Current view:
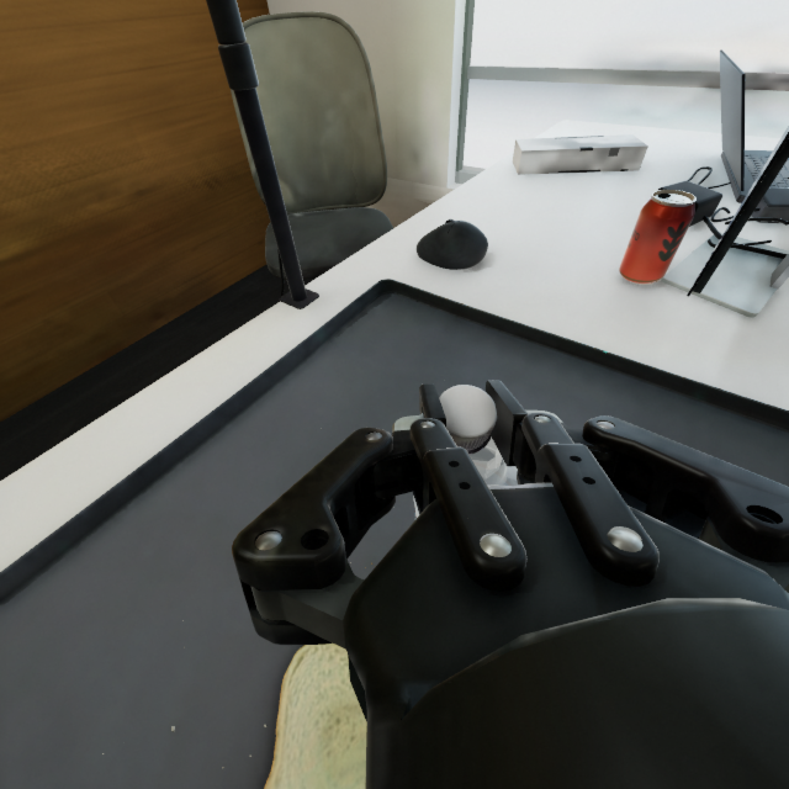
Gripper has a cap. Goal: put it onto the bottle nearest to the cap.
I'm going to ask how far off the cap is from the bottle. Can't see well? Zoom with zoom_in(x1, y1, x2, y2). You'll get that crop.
zoom_in(390, 340, 550, 500)
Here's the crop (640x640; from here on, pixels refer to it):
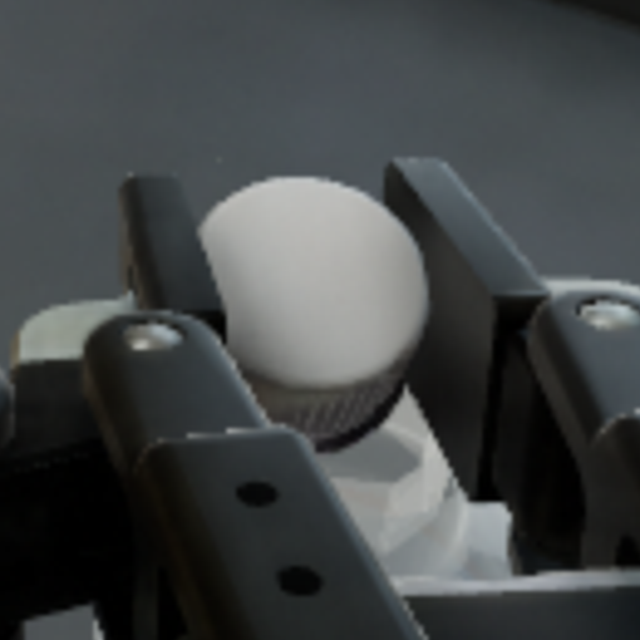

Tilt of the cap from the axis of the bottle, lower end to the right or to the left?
left

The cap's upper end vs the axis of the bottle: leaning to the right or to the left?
right

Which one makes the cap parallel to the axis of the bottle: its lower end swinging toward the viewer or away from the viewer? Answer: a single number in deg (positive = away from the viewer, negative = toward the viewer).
-11

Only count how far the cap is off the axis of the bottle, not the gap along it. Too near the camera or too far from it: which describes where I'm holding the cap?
Too far from it.
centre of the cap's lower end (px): (285, 345)
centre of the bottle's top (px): (362, 415)
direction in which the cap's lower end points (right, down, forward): [0.01, 0.51, 0.86]
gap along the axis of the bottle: 7.1 mm
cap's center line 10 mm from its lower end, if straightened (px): (293, 288)
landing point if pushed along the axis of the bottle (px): (281, 383)
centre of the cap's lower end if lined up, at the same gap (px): (370, 378)
